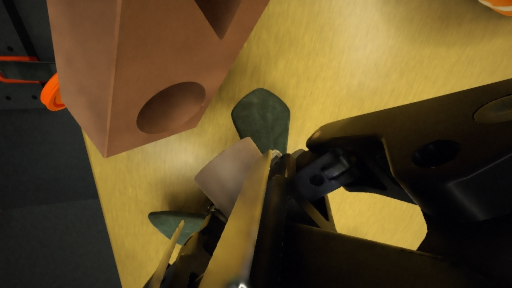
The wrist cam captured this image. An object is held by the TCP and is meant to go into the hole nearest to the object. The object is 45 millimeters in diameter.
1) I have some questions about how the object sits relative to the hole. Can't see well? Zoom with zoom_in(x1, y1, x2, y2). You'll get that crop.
zoom_in(90, 30, 290, 230)
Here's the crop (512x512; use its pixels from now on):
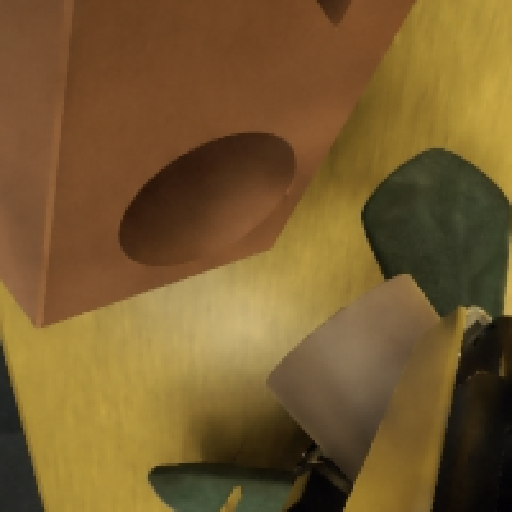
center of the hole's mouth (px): (217, 204)
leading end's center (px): (341, 330)
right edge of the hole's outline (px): (294, 152)
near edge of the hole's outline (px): (177, 158)
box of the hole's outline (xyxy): [118, 131, 296, 266]
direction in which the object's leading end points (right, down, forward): [-0.63, -0.77, 0.11]
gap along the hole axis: 42 mm
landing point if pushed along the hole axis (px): (242, 209)
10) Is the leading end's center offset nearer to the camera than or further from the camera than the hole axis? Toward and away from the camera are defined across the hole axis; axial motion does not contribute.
further
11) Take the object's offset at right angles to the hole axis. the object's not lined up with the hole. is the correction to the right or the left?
to the left
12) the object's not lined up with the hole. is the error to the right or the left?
to the right
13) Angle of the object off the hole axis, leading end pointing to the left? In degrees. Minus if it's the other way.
-1
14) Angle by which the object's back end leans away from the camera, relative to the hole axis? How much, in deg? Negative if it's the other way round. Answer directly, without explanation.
-1
